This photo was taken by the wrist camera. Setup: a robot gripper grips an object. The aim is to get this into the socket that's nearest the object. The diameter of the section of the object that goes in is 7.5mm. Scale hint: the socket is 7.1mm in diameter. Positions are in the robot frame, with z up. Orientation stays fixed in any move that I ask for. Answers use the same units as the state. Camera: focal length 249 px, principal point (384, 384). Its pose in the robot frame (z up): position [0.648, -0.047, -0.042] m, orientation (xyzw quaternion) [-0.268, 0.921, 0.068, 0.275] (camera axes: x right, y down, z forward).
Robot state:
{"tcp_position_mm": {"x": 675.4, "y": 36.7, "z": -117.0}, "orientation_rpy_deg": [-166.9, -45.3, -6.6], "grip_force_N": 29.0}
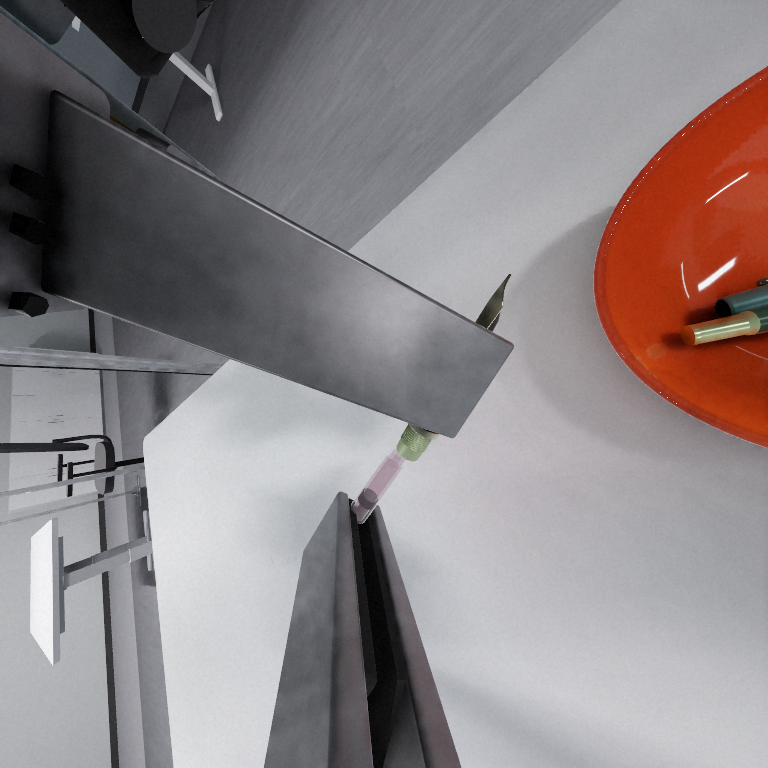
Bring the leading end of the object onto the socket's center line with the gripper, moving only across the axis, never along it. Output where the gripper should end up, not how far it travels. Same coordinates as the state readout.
{"x": 673.3, "y": 36.7, "z": -116.1}
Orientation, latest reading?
[-166.9, -45.3, -6.6]
